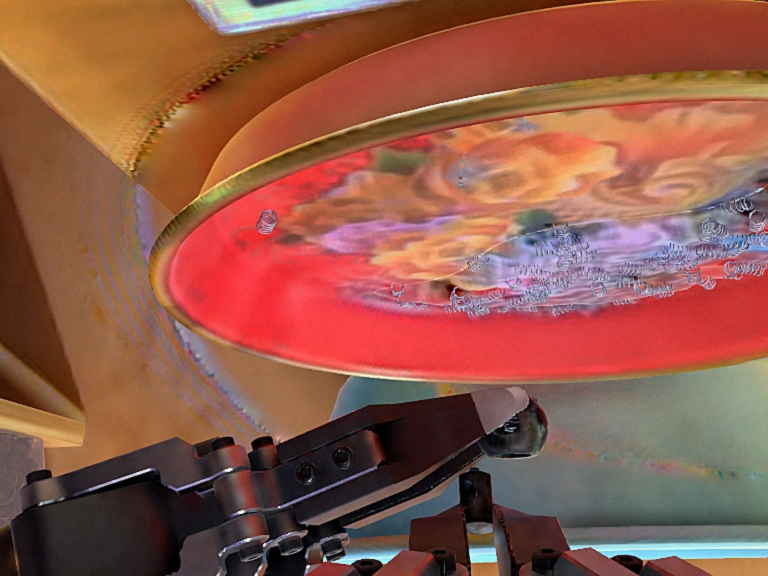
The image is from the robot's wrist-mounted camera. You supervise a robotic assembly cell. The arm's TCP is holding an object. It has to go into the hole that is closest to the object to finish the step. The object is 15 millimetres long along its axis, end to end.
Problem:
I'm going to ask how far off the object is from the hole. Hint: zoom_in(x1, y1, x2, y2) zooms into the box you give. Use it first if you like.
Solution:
zoom_in(390, 400, 550, 560)
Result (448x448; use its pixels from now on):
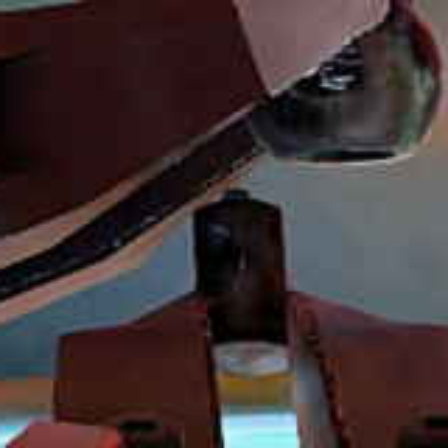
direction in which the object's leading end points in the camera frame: [0.00, -0.84, 0.55]
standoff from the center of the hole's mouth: 2.0 mm
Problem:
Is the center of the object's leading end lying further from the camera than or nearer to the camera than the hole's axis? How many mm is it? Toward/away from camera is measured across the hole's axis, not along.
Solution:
further, 8.4 mm
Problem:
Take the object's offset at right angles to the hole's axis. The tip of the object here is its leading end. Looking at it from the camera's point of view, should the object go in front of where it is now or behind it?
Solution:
front
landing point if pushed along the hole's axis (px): (234, 171)
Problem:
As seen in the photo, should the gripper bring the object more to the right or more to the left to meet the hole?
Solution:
It should bring it more to the right.
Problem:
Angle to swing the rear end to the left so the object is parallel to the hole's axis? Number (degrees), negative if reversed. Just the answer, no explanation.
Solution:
0.6
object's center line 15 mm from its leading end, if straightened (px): (244, 364)
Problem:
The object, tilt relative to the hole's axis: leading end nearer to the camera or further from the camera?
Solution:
further
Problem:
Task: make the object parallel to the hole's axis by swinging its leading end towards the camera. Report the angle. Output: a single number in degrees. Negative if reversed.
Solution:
15.9
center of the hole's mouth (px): (344, 156)
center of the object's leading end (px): (235, 193)
